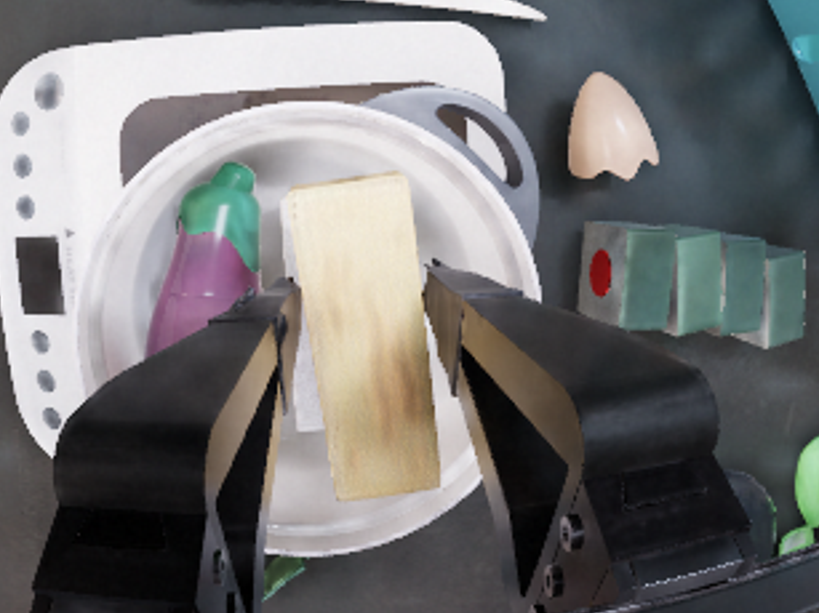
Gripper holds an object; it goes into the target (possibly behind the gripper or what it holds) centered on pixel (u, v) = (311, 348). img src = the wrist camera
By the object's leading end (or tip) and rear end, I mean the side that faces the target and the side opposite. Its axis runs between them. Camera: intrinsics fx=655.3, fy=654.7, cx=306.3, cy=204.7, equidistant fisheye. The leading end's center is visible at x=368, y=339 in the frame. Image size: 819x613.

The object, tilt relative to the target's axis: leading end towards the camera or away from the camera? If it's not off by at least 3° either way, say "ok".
Towards
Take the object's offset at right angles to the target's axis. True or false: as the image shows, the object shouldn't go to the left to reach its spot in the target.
False
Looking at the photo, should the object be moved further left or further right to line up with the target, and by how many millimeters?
Further left, 13.4 mm
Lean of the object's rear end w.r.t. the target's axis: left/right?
Left
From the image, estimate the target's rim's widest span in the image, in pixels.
457 px
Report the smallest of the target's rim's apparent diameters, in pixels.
438 px
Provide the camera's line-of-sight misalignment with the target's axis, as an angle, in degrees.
16°
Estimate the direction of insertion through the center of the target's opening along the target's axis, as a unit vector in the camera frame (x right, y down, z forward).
[-0.02, -0.05, 1.00]
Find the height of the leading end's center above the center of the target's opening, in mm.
5.1 mm
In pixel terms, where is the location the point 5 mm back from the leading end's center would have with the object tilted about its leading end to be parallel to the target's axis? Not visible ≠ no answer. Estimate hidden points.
x=371, y=344
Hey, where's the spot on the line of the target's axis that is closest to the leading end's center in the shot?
x=312, y=354
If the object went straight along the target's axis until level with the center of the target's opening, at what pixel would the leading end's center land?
x=366, y=333
